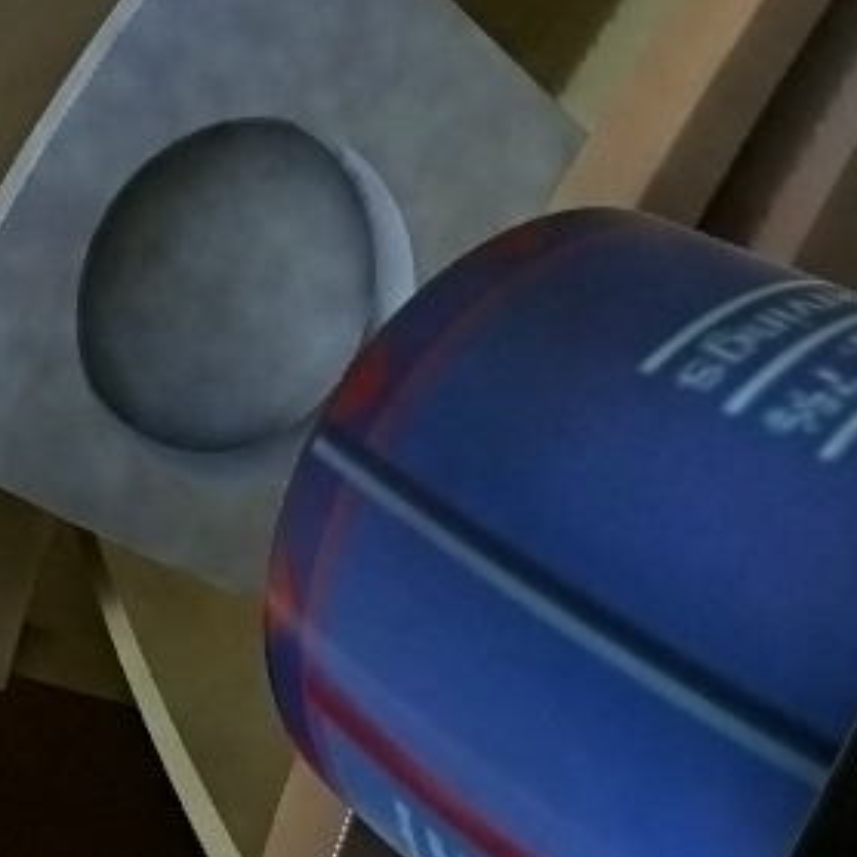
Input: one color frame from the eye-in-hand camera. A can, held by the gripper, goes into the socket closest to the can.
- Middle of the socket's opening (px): (252, 309)
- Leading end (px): (536, 528)
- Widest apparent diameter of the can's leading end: 651 px
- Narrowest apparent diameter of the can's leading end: 398 px
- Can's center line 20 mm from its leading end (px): (673, 611)
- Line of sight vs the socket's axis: 20°
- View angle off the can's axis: 54°
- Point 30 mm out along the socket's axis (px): (296, 347)
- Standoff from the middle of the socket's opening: 113 mm
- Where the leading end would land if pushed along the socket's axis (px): (255, 307)

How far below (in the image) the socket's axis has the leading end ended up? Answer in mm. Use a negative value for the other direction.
0

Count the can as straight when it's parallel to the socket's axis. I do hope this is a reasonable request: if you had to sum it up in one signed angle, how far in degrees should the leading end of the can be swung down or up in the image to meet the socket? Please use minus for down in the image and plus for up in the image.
-11°

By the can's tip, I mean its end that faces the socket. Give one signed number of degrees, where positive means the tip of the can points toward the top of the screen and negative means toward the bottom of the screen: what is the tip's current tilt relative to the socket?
11

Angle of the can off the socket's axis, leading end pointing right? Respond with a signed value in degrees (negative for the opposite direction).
-10

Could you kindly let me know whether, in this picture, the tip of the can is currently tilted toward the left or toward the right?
The tip is tilted toward the left.
